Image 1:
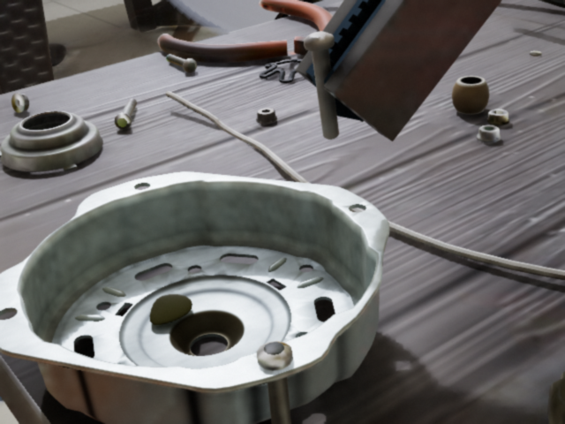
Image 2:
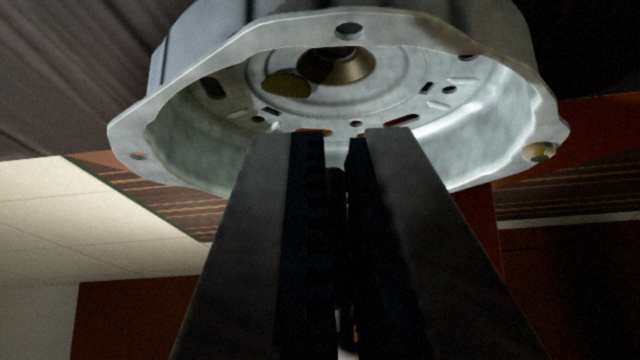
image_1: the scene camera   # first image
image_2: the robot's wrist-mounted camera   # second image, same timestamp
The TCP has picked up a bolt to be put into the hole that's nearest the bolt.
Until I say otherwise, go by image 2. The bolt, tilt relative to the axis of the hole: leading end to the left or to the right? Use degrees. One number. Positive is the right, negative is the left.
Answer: -1.0

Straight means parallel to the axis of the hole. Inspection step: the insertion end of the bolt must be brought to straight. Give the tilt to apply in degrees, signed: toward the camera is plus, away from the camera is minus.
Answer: -5.5°

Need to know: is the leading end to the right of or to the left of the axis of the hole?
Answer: Left

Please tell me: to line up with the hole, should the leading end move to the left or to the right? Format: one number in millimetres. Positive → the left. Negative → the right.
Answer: -3.6

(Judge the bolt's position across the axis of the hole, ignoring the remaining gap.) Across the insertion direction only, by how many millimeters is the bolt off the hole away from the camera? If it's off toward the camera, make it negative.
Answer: +4.9 mm

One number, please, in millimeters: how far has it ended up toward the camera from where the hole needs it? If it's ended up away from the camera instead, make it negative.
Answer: -4.9 mm

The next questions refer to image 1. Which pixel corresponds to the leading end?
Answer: (331, 136)

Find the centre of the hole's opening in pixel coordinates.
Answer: (357, 208)

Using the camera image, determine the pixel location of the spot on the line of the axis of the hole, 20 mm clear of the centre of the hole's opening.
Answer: (355, 139)

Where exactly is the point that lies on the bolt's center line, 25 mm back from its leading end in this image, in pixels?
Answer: (319, 44)

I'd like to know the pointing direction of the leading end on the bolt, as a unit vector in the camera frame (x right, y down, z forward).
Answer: [0.15, 0.84, 0.53]

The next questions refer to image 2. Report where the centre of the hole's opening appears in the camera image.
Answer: (349, 31)

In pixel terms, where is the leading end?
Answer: (331, 169)

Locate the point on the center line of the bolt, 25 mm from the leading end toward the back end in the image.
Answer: (340, 344)

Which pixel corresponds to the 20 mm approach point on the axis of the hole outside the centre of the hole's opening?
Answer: (355, 150)

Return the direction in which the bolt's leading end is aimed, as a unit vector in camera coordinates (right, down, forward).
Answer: [-0.04, -0.96, 0.27]

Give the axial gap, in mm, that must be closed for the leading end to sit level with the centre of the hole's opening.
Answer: 20.8 mm

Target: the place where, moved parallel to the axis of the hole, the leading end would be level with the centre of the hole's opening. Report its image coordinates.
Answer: (327, 51)

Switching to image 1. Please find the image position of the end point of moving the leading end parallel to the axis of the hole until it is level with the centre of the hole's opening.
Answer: (334, 208)

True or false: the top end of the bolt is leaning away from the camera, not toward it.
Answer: False

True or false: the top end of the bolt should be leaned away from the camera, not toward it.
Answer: True

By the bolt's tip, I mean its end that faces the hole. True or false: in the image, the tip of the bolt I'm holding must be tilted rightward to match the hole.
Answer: False

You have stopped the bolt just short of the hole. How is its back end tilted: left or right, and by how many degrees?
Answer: Left, 4.1°
